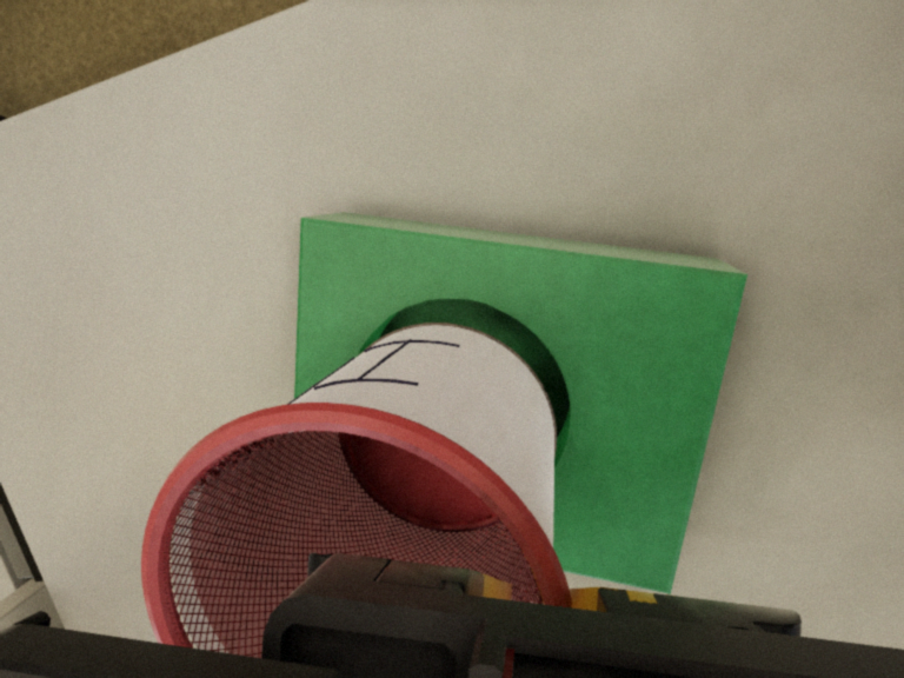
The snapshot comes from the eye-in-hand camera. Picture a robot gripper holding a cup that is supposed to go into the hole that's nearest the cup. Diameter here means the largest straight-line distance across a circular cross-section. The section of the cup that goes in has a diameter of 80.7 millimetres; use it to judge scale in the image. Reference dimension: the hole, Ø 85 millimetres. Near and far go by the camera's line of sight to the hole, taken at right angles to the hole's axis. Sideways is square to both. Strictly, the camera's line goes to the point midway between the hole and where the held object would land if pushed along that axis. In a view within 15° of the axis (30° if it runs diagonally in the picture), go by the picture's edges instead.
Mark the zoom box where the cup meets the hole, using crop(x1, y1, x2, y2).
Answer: crop(240, 268, 650, 678)
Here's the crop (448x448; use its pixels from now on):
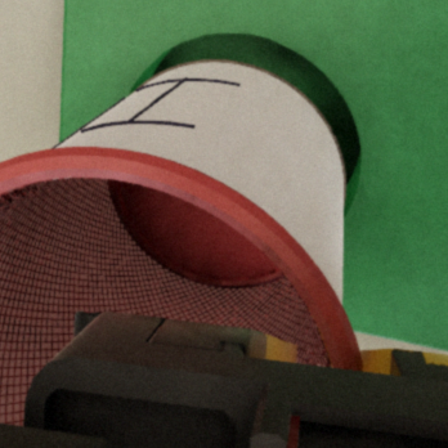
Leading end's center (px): (222, 177)
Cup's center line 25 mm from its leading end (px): (204, 211)
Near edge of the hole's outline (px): (291, 47)
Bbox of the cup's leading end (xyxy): [106, 58, 345, 285]
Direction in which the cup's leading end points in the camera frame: [0.20, -0.25, 0.95]
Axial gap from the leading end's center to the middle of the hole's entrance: 0.0105 m
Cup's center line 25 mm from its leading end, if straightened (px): (204, 211)
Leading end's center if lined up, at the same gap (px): (227, 167)
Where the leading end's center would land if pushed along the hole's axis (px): (228, 165)
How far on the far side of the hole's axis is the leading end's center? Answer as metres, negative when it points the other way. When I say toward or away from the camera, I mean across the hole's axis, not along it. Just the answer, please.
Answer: 0.0041
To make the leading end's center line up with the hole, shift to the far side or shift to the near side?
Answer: Near side
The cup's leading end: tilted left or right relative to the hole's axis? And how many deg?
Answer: 0.0°
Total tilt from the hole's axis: 0.3°
